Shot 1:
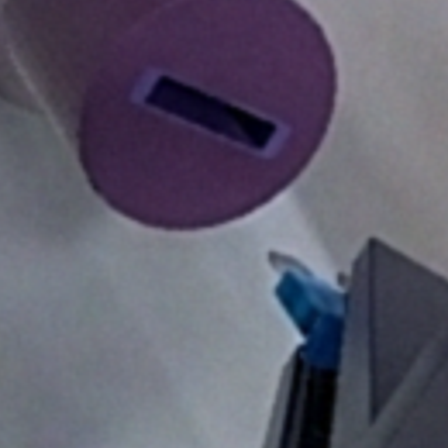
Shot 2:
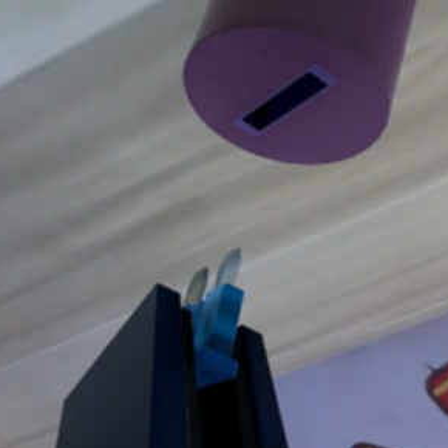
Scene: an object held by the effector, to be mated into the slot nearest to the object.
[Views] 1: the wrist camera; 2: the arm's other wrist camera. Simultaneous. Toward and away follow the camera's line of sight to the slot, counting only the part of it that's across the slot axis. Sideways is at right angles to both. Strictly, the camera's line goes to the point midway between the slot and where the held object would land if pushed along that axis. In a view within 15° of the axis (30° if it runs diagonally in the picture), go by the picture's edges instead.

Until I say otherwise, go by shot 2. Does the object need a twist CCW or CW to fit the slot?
It needs a 2.7° twist CW.

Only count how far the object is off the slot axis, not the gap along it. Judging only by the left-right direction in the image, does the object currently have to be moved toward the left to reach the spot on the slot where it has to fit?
No

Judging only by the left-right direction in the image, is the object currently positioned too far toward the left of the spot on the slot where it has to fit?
Yes

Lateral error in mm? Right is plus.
-2.5 mm

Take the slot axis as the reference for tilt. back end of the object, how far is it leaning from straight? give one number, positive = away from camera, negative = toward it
-2.3°

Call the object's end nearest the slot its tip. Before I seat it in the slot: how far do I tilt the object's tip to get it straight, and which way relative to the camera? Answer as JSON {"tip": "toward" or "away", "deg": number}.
{"tip": "toward", "deg": 2.3}

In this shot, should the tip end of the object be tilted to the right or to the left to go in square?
It should be tilted to the right.

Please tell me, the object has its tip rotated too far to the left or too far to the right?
Too far to the left.

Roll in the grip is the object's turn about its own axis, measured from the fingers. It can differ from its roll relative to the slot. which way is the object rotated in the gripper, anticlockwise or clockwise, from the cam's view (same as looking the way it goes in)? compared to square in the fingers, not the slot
anticlockwise

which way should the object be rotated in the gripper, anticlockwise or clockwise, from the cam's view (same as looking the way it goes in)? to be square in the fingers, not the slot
clockwise

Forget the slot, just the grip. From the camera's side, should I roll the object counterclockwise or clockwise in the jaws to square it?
clockwise
